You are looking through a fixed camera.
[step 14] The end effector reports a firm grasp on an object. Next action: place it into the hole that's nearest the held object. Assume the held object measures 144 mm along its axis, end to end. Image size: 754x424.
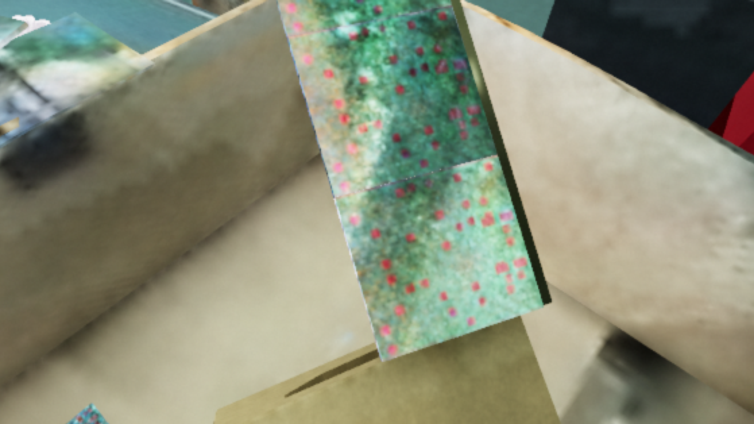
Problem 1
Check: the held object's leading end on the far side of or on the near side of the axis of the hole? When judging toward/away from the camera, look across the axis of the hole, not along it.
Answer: Near side
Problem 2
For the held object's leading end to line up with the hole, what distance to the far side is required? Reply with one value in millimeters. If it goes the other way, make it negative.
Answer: 14.9
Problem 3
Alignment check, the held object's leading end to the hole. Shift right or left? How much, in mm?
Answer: Left, 19.5 mm
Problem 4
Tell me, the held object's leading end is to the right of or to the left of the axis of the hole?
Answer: Right
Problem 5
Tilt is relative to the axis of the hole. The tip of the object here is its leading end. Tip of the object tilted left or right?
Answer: Left
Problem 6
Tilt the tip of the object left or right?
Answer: Right
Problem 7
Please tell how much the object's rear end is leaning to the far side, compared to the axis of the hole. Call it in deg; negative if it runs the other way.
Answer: 3
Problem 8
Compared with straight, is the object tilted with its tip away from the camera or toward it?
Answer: It's tilted with its tip toward the camera.
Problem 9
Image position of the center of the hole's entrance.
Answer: (368, 356)
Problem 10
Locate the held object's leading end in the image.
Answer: (469, 330)
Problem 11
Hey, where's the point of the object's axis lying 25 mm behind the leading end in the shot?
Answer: (428, 193)
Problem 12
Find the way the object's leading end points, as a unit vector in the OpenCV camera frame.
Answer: [0.28, 0.96, -0.04]
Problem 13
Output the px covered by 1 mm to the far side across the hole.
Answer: 1.2
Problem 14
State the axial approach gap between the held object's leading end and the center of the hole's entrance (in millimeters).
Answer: 1.6 mm
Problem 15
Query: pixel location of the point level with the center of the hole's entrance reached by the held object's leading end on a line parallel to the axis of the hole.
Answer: (472, 339)
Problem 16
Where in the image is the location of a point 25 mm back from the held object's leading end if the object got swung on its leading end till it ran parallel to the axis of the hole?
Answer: (419, 196)
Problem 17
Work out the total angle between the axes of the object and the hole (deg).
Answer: 5°
